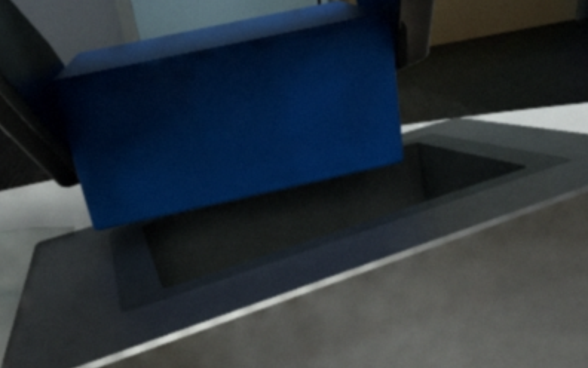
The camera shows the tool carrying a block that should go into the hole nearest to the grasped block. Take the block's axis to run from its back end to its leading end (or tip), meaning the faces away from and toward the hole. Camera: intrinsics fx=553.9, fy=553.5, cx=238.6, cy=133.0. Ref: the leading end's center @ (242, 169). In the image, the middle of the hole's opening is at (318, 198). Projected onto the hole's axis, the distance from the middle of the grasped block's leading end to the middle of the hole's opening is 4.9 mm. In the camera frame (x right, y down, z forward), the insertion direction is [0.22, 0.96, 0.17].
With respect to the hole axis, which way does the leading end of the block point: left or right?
Left
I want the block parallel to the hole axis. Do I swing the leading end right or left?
Right
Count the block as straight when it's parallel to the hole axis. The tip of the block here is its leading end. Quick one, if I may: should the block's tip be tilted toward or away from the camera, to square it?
Toward
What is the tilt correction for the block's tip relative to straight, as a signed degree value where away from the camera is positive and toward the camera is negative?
-9°
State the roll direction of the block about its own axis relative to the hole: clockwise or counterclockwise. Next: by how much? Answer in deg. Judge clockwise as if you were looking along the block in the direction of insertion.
10 deg clockwise
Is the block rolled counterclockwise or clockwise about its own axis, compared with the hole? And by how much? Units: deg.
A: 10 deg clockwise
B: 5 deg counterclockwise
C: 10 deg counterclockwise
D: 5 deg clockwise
A
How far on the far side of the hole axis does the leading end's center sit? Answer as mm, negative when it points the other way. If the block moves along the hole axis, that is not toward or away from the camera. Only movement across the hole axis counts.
+15
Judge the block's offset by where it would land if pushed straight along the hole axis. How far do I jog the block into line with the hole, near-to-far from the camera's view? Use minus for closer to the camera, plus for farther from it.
-15 mm
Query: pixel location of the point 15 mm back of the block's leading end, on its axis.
(229, 101)
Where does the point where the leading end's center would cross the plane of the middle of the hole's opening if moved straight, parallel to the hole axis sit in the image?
(247, 191)
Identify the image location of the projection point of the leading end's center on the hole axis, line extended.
(313, 173)
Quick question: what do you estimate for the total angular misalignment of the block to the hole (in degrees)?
9
